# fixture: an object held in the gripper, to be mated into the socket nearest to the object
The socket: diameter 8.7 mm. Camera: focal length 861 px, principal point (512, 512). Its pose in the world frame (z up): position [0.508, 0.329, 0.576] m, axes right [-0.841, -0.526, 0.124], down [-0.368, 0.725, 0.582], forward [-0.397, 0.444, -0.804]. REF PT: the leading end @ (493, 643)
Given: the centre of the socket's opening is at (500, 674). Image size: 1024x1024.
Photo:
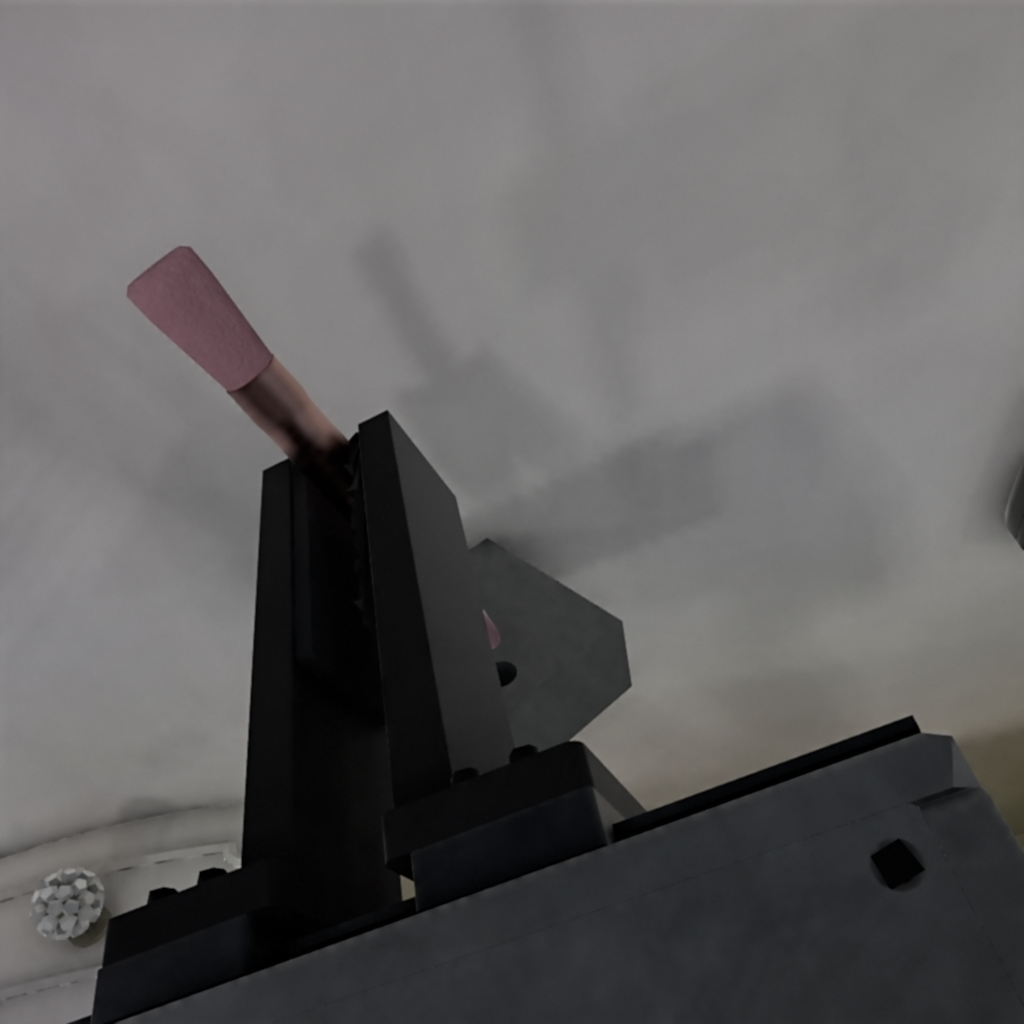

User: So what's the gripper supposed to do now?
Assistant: Tilt the object's rear end 16° right and 9° away from the camera, pivoting on its leading end. Then push it straight in.

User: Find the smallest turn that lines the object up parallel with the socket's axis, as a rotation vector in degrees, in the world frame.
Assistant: [8, 7, -16]

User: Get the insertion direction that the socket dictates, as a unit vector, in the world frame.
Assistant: [-0.68, 0.74, 0.00]

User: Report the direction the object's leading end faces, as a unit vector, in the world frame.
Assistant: [-0.84, 0.52, -0.18]

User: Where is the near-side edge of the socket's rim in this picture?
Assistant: (503, 686)

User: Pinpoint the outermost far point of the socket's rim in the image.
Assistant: (496, 661)

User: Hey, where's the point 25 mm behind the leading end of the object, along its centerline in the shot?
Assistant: (446, 590)

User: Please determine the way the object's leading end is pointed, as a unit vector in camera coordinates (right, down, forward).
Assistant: [0.41, 0.58, 0.70]

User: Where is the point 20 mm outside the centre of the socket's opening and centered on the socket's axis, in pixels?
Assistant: (484, 618)

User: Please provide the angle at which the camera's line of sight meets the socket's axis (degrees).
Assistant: 43

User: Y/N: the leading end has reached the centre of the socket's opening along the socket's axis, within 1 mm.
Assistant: No

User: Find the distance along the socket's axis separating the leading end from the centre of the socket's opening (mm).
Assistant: 11.0

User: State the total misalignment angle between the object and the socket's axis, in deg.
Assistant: 19
